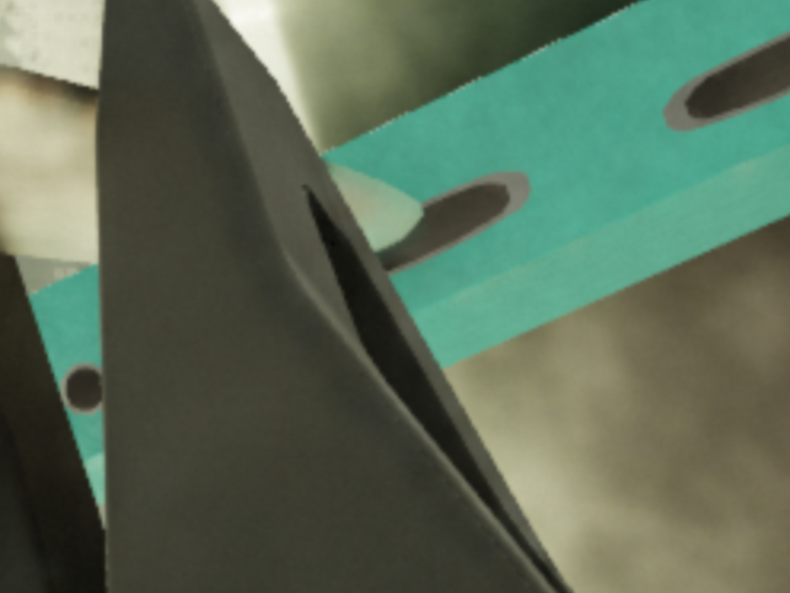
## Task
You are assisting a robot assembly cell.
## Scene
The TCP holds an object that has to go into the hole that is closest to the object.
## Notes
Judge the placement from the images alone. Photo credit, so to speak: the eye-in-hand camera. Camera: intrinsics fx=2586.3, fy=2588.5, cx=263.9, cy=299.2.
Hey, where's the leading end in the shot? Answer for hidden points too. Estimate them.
(372, 246)
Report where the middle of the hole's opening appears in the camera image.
(418, 234)
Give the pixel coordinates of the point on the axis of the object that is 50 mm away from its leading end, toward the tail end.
(114, 181)
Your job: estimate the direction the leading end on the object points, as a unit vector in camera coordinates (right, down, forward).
[0.33, 0.05, 0.94]
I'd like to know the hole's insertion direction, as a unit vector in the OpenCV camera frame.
[0.34, 0.05, 0.94]
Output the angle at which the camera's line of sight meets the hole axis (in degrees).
17°
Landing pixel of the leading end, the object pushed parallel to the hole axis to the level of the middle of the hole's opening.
(410, 255)
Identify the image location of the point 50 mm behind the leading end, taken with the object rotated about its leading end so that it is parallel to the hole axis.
(110, 185)
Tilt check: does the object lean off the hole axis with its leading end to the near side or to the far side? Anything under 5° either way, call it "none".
none
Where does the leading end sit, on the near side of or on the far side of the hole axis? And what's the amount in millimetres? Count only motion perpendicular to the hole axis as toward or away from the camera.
far side, 0.3 mm
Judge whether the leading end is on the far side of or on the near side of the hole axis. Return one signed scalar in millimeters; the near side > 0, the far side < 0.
-0.3
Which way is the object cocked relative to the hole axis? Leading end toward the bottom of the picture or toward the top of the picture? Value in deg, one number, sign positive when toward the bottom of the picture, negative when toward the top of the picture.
0
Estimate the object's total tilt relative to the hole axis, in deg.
0°
